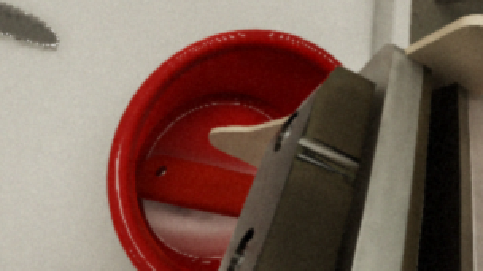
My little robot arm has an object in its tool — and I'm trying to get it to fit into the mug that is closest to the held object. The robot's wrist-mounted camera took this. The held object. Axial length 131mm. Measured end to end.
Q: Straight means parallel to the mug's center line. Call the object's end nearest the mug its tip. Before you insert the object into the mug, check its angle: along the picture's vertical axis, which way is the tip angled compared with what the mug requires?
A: Up

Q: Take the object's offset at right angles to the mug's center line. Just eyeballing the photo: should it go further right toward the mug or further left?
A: It should go further right.

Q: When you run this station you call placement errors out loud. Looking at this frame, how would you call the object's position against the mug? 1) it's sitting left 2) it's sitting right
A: 1

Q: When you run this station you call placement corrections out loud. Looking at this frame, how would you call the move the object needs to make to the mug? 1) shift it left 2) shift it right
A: 2

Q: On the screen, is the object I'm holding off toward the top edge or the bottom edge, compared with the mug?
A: bottom
